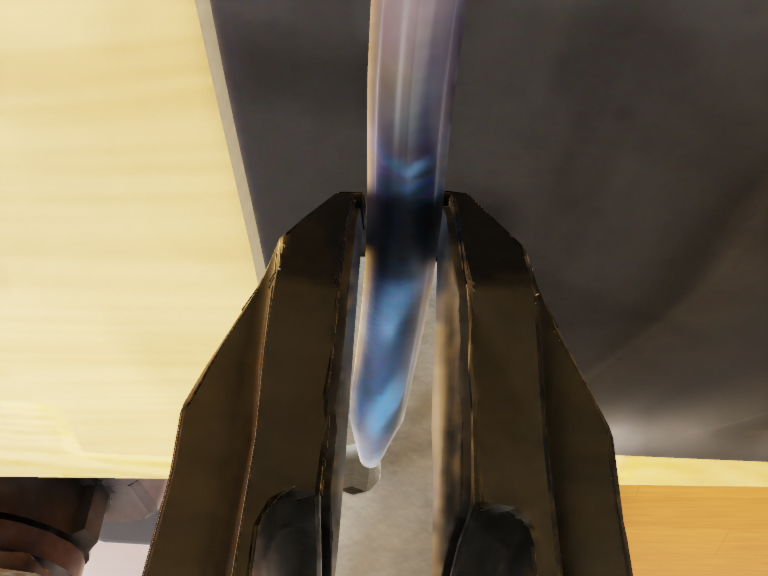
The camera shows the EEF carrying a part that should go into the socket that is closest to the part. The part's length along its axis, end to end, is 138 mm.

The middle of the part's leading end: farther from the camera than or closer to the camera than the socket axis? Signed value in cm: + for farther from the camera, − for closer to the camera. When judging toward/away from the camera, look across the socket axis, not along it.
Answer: 0.0
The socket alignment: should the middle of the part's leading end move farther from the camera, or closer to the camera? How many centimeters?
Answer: 0.0 cm
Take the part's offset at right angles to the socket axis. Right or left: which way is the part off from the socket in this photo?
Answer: It's off to the right.
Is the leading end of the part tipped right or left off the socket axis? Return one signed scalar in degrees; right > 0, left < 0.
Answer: 0
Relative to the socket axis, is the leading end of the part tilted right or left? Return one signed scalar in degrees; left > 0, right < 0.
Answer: 0
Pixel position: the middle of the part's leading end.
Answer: (370, 458)
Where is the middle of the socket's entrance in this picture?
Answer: (354, 468)
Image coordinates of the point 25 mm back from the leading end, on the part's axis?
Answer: (376, 395)
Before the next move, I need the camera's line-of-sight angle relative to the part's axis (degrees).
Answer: 26
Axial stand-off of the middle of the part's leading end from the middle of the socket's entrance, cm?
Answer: 0.4 cm
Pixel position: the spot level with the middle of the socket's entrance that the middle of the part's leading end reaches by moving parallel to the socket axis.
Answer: (369, 468)
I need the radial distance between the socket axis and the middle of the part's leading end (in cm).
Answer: 0.3
